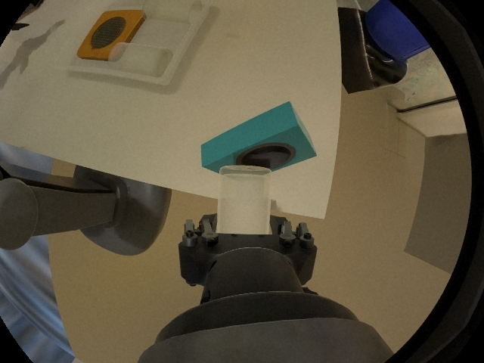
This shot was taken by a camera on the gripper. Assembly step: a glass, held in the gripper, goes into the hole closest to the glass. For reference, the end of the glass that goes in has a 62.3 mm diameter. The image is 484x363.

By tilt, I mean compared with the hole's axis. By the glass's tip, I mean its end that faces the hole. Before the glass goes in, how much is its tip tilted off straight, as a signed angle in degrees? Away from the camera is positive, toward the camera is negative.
-17°
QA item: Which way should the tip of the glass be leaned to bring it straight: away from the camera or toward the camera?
The tip should be leaned 17° away from the camera.
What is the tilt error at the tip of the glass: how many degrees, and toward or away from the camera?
17° toward the camera
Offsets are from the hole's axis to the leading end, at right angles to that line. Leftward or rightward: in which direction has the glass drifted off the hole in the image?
Leftward
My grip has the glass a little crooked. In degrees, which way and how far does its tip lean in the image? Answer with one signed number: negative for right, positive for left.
-13°
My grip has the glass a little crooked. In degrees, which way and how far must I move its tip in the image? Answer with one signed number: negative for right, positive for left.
13°
